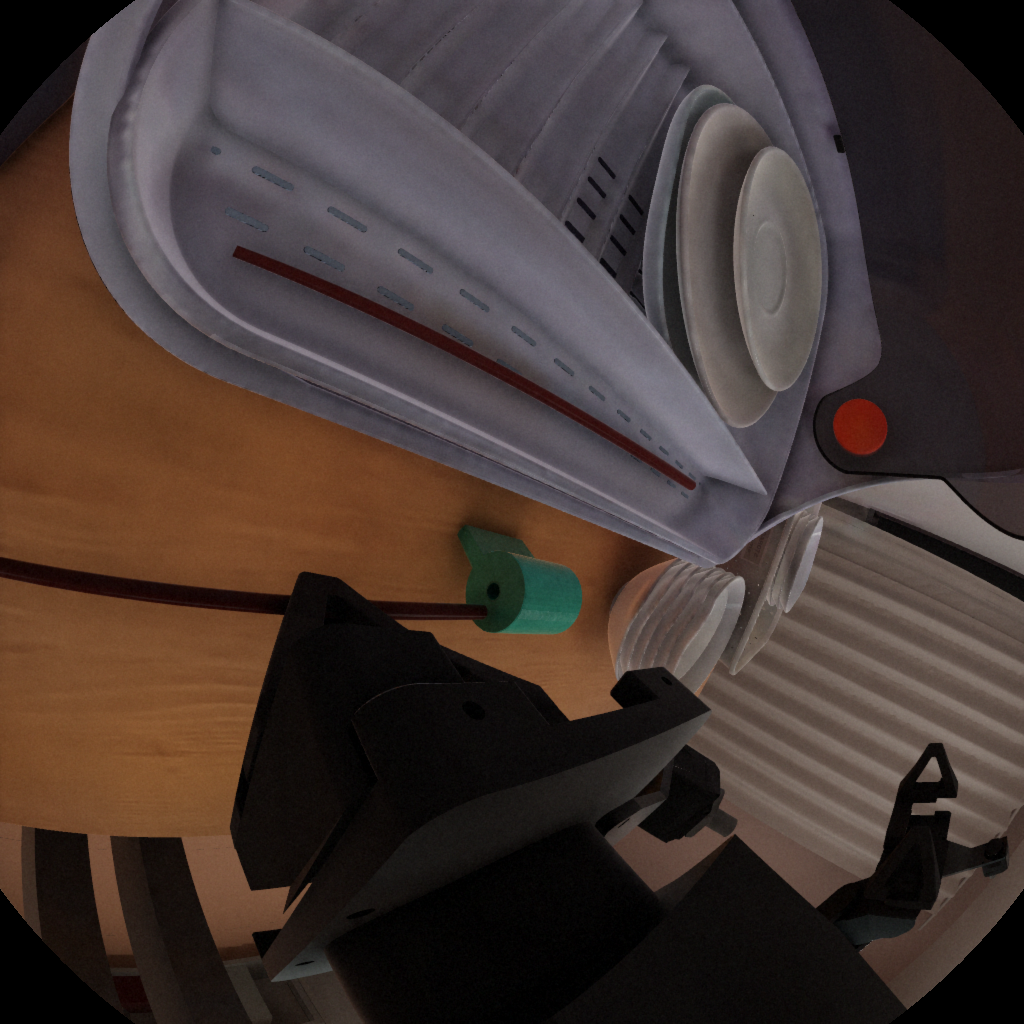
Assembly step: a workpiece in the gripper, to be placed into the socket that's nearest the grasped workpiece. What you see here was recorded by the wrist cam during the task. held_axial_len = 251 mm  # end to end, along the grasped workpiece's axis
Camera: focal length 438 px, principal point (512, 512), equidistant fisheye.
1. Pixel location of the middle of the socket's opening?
(493, 591)

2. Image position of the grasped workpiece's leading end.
(481, 611)

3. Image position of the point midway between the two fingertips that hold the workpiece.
(315, 587)

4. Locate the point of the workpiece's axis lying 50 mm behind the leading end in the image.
(383, 610)

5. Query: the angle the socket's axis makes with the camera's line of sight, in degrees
44°

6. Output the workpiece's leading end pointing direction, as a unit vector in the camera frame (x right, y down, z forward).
[0.61, 0.17, 0.77]

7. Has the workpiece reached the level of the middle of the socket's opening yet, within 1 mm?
no

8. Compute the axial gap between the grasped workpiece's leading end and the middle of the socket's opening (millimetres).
4.3 mm

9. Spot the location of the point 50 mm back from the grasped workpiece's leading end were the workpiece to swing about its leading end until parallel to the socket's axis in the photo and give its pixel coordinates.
(378, 600)

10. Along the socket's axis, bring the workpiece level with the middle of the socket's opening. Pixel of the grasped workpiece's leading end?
(488, 612)

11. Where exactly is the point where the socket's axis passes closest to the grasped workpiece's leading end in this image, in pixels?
(486, 590)

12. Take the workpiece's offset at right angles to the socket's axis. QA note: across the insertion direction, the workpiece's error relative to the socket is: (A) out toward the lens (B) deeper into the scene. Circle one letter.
B

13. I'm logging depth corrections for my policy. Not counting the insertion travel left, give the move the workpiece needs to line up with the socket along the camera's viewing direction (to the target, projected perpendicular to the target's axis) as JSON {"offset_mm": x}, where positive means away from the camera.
{"offset_mm": -1.2}

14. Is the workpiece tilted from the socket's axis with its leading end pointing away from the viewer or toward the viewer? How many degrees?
away, 4°

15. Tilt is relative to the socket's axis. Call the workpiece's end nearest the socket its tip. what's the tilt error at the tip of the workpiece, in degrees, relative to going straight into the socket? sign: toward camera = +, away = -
-4°
